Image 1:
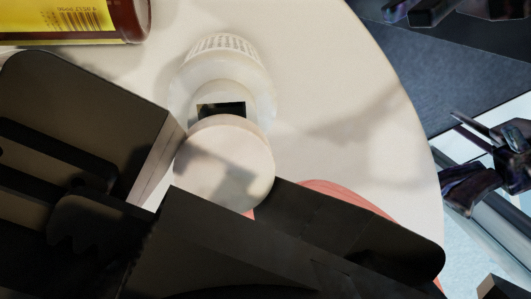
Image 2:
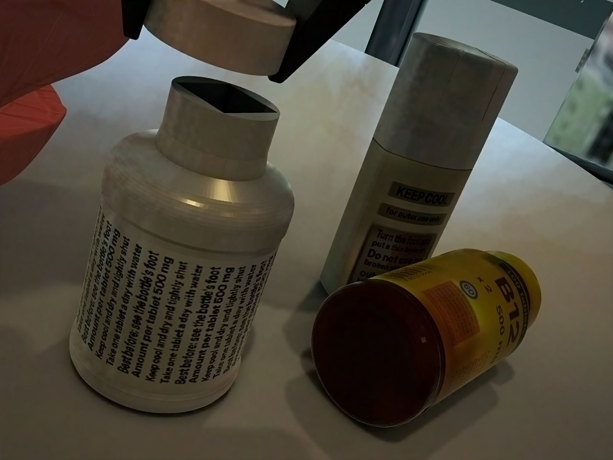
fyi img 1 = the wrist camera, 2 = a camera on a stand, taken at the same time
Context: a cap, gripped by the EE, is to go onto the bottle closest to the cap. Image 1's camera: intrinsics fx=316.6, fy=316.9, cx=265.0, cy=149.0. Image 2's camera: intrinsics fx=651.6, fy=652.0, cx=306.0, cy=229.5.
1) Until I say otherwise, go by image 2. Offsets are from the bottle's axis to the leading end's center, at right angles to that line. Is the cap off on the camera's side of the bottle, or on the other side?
the other side
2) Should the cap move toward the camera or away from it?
toward
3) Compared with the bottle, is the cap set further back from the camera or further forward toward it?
Further back
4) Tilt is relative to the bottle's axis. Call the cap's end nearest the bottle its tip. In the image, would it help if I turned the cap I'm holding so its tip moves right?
Yes
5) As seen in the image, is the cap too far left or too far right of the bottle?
Too far left
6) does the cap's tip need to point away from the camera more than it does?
no
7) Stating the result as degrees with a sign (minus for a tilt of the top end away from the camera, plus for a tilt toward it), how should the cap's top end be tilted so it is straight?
-2.9°
